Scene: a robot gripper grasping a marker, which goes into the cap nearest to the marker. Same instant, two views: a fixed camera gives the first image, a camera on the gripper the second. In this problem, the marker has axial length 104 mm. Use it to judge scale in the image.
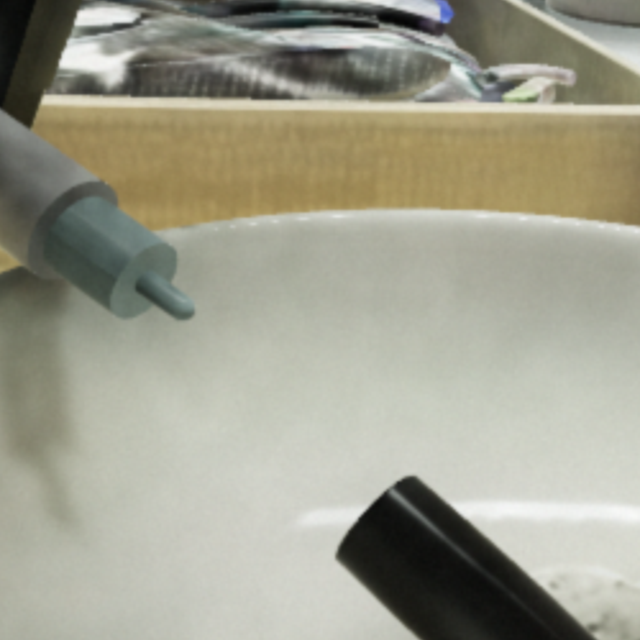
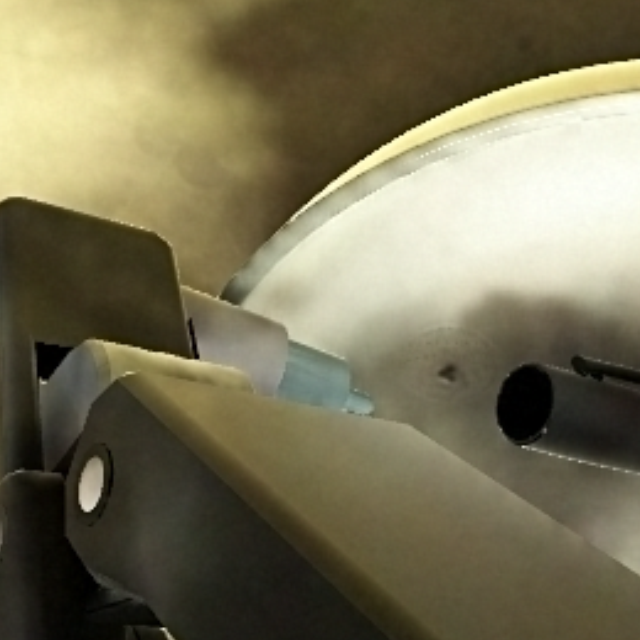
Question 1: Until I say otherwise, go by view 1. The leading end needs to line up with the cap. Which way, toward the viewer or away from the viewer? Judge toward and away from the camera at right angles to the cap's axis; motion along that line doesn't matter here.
away
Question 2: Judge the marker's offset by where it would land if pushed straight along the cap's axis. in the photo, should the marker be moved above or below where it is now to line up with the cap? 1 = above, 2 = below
2
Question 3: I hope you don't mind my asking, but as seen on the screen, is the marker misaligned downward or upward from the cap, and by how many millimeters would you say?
Upward, 3 mm
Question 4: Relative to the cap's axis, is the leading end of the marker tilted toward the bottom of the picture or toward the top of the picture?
up
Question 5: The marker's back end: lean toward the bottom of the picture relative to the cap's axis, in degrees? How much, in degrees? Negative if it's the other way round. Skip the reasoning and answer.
6
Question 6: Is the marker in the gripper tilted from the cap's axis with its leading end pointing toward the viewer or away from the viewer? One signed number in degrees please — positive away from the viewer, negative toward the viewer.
-5
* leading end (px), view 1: (192, 315)
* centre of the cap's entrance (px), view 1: (374, 516)
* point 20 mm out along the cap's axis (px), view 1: (240, 393)
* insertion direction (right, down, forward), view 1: [0.75, 0.66, -0.09]
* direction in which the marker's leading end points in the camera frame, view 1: [0.81, 0.56, -0.16]
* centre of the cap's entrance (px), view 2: (524, 403)
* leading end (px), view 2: (372, 407)
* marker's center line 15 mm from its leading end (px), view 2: (273, 372)
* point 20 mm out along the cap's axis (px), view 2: (416, 376)
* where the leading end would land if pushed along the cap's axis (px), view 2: (527, 443)
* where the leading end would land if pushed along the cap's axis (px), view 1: (385, 490)
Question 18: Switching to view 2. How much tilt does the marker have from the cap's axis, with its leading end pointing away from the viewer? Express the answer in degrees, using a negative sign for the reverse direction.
-6
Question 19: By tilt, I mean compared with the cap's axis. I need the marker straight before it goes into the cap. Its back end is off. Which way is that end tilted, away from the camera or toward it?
Away from the camera.
